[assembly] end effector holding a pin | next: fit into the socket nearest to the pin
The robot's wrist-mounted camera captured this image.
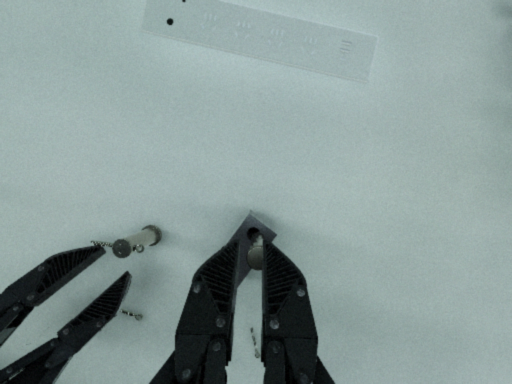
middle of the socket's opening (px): (253,234)
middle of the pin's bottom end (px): (258,239)
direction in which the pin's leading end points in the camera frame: [0.00, -0.01, 1.00]

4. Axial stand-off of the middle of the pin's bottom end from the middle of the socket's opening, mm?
Unclear from nearly end-on: about 0 to 26 mm. A side view would help.
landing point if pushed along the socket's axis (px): (258,235)
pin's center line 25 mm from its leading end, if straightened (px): (258,245)

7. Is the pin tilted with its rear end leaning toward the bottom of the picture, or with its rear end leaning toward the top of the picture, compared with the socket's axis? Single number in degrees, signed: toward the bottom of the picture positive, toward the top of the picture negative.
0

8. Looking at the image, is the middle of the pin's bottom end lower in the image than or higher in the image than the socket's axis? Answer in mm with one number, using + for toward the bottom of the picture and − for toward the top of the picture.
+2.0
